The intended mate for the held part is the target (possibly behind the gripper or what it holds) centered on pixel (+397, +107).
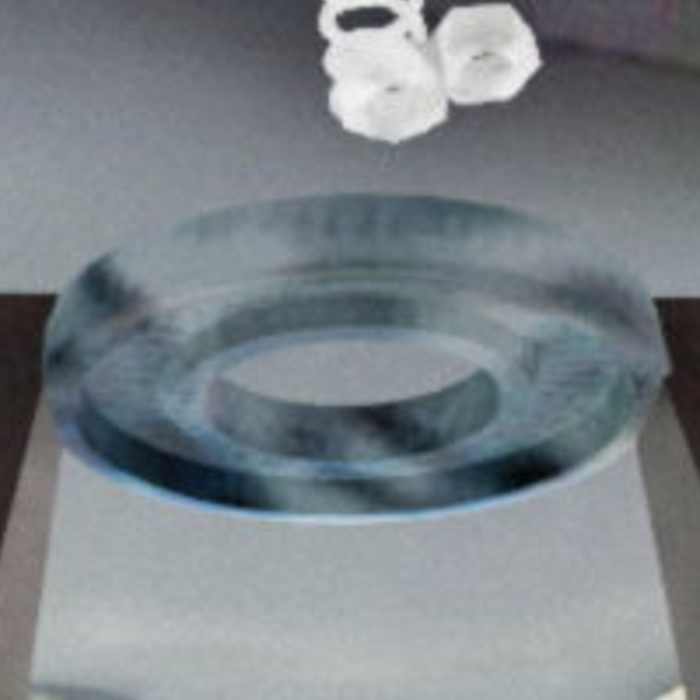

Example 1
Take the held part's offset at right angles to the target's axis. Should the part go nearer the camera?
Yes

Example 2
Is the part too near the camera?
No

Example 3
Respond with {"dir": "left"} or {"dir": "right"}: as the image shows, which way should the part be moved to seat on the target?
{"dir": "right"}

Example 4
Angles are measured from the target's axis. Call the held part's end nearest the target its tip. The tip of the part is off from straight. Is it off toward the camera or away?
toward

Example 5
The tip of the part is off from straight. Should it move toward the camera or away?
away

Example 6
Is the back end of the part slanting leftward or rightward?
It slants leftward.
